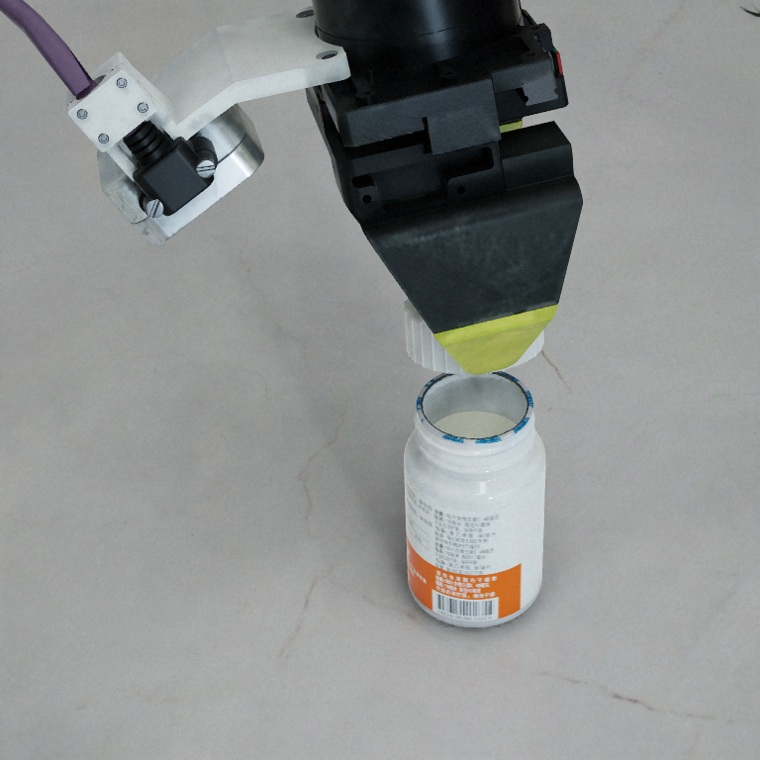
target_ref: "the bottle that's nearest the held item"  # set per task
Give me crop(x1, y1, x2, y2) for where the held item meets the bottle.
crop(340, 260, 560, 480)
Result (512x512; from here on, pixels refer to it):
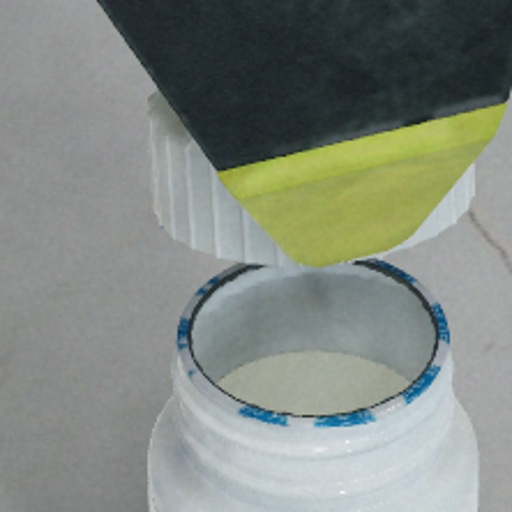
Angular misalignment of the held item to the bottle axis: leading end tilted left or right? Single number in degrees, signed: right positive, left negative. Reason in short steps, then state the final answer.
Leading end at [313, 197]
10 mm back along its center line: [309, 127]
If it were straight, that would be at [313, 137]
The difference has a component of 4.4 px left
At about 7.75 px/mm, that's 4.4 / 7.75 = 0.6 mm
Its rear end leans asin(0.6 / 10) = 3° that way, so its leading end points right
Final answer: 3
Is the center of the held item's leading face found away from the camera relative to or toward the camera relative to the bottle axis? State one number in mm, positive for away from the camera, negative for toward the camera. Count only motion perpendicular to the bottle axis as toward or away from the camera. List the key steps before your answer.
Leading end at [313, 197], bottle at [312, 333]
Gap along the axis ≈ 12.2 mm
Pushed straight on, it lands at [313, 269]
Its miss has a component of 64.3 px away from the camera
Scale that way ≈ 4.97 px/mm
Offset = 64.3 / 4.97 = 12.9 mm
Final answer: 12.9
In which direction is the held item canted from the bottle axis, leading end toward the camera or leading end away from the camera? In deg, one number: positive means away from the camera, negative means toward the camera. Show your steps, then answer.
Leading end at [313, 197]
10 mm back along its center line: [309, 127]
If it were straight, that would be at [313, 137]
The difference has a component of 12.0 px away from the camera
At about 4.84 px/mm, that's 12.0 / 4.84 = 2.5 mm
Its rear end leans asin(2.5 / 10) = 14° that way, so its leading end points toward the camera
Final answer: -14
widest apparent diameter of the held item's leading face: 323 px
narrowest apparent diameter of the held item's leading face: 136 px
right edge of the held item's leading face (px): [476, 189]
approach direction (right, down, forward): [0.03, 0.76, 0.65]
